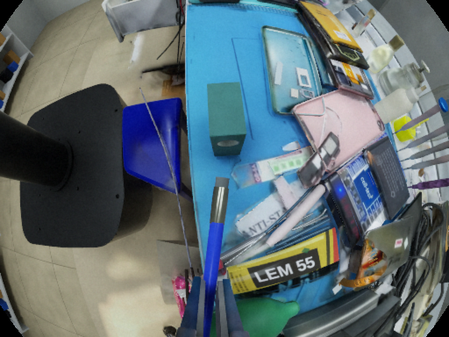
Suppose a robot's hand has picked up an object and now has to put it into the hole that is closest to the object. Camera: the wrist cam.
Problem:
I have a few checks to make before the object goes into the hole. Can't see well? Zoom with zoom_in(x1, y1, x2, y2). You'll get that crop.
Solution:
zoom_in(150, 80, 290, 220)
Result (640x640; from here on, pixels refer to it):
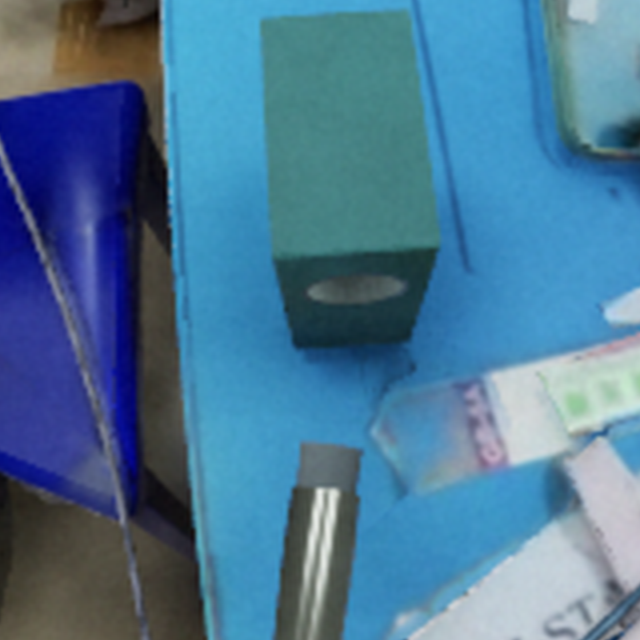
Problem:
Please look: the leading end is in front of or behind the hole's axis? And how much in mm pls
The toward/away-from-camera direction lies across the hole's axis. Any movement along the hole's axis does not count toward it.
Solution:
17 mm in front
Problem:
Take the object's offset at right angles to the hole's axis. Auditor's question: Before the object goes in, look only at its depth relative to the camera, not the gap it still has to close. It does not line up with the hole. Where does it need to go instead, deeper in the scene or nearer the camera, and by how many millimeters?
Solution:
Deeper in the scene, 17 mm
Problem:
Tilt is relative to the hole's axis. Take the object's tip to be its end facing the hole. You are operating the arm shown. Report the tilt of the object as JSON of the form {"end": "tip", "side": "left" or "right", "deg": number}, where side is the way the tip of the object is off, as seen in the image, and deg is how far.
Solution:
{"end": "tip", "side": "right", "deg": 11}
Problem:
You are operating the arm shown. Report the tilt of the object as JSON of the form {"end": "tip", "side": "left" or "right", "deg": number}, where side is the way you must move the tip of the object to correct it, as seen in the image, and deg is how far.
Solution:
{"end": "tip", "side": "left", "deg": 11}
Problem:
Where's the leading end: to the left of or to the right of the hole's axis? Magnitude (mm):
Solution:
5 mm left
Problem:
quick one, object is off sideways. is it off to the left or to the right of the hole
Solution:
to the left
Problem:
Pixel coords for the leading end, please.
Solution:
(331, 446)
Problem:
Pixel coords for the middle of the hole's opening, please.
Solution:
(355, 290)
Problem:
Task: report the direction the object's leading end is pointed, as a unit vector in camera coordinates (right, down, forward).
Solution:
[0.12, -0.98, 0.18]
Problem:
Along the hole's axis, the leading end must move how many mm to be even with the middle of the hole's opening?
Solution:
27 mm
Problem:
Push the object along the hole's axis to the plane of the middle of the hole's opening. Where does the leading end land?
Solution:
(317, 255)
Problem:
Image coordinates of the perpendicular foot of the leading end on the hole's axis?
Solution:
(369, 457)
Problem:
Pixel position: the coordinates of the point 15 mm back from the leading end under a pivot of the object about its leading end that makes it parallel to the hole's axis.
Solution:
(340, 559)
